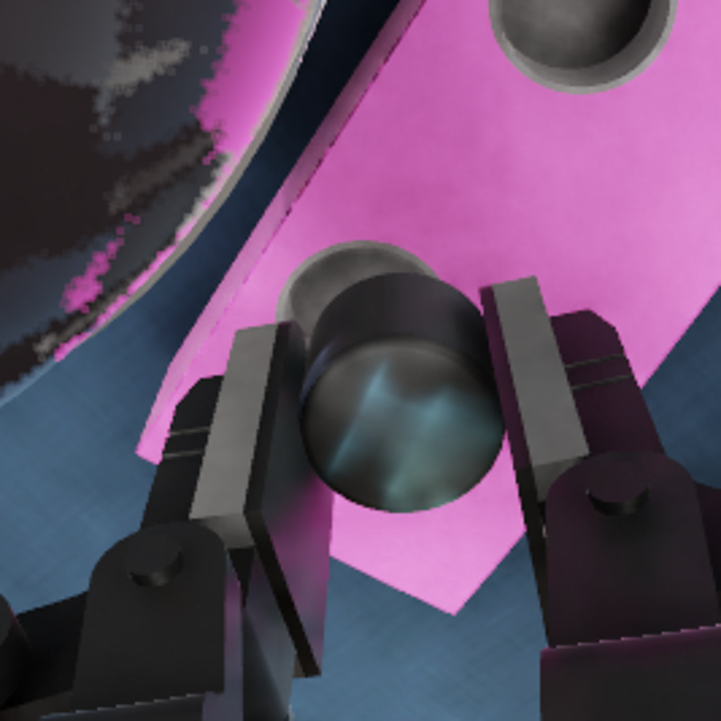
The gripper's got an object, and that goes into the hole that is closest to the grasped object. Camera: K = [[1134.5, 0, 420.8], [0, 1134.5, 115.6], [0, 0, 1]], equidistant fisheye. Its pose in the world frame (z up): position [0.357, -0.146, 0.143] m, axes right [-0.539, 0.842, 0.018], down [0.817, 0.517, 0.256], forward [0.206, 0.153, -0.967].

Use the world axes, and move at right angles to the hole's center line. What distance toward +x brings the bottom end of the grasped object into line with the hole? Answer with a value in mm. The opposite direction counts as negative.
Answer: +7.7
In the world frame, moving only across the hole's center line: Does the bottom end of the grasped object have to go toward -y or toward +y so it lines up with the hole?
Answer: -y
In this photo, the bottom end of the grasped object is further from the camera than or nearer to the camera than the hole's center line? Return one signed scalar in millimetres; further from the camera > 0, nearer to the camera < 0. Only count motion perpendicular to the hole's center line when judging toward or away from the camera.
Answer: -6.1
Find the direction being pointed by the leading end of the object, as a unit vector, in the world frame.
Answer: [0.00, 0.00, -1.00]
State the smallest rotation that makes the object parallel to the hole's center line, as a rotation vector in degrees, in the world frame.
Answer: [0, 0, 0]
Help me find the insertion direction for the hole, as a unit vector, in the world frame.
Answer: [0.00, 0.00, -1.00]
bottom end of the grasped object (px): (401, 356)
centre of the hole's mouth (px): (364, 323)
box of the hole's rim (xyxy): [282, 247, 446, 395]
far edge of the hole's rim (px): (362, 395)
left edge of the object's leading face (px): (308, 353)
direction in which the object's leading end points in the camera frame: [-0.02, -0.25, 0.97]
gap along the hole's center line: 21.8 mm
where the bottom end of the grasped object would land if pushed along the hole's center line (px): (401, 285)
